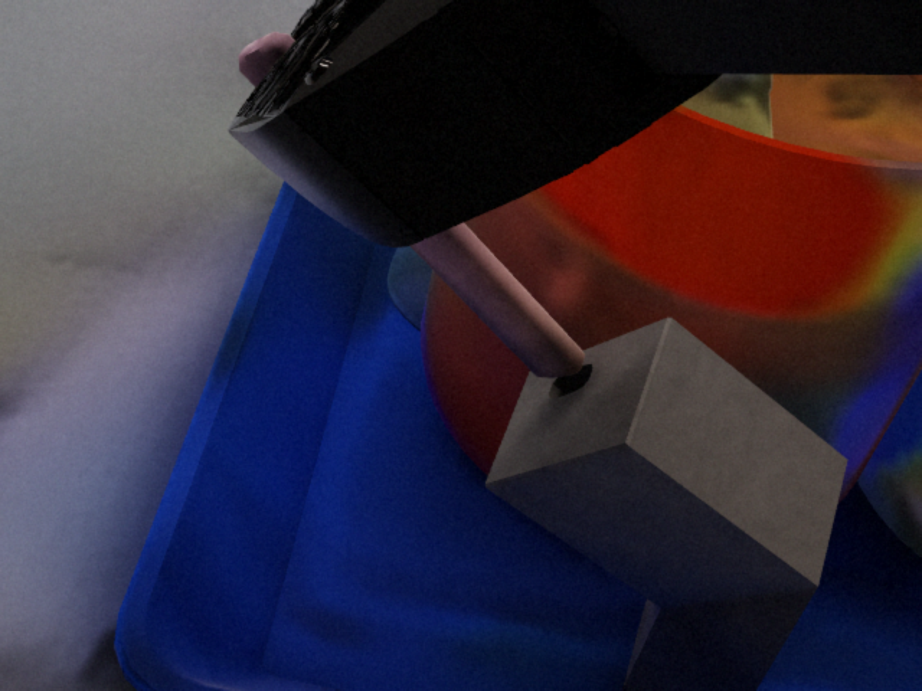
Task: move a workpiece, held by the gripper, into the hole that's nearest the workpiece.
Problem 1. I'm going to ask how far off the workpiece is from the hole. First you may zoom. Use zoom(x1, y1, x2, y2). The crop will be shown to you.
zoom(410, 180, 690, 460)
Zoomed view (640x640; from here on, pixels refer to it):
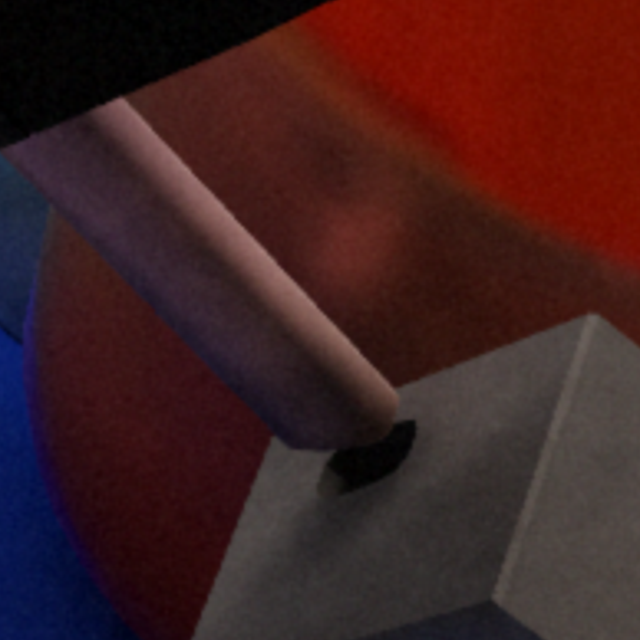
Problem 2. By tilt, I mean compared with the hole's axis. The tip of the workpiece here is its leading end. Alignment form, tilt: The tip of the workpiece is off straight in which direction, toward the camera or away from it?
The tip is off straight by 9° away from the camera.
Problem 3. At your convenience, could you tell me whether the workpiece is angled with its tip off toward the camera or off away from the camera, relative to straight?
Away
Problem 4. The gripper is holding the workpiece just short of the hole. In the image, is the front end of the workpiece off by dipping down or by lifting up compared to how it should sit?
down
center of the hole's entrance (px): [365, 459]
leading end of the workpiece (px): [352, 431]
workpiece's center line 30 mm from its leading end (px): [137, 206]
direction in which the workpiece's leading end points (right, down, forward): [0.61, 0.61, 0.50]
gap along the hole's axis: 0.003 m
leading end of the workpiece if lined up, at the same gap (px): [339, 440]
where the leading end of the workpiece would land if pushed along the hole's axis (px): [379, 451]
